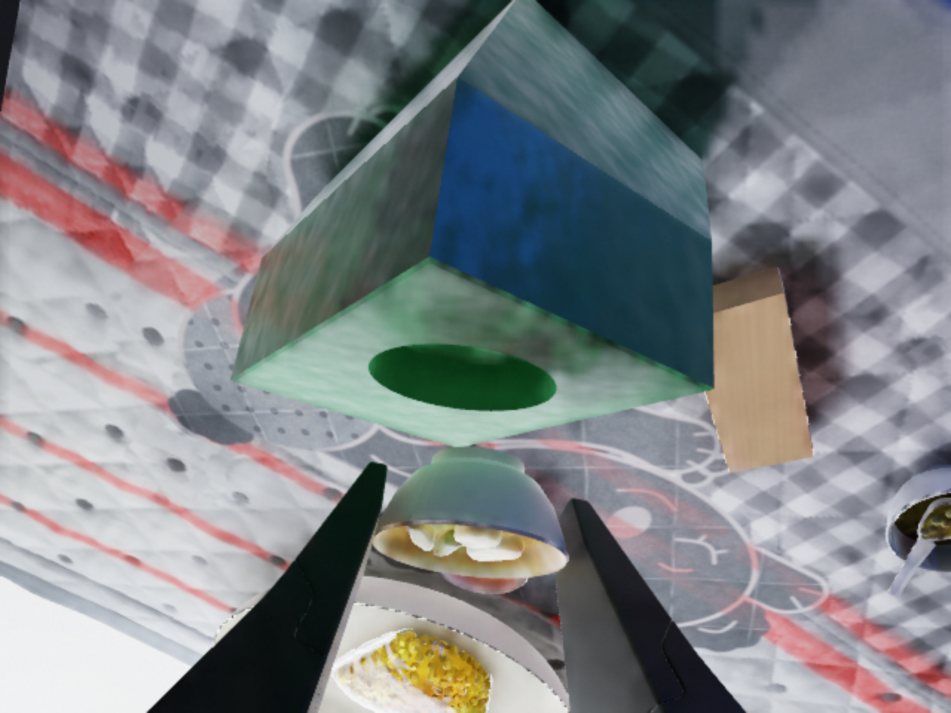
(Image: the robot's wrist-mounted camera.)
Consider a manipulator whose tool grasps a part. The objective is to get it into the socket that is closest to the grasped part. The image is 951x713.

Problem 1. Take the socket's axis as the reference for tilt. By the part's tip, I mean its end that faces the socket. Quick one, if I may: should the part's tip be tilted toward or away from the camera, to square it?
Toward

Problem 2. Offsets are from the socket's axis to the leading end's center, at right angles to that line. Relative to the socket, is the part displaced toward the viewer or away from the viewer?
Away from the viewer

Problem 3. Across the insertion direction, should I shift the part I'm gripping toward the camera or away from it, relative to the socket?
I should shift it toward the camera.

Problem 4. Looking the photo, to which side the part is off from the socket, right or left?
Right

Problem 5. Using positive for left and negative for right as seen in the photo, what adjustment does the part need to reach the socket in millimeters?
+6 mm

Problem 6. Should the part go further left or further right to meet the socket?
left
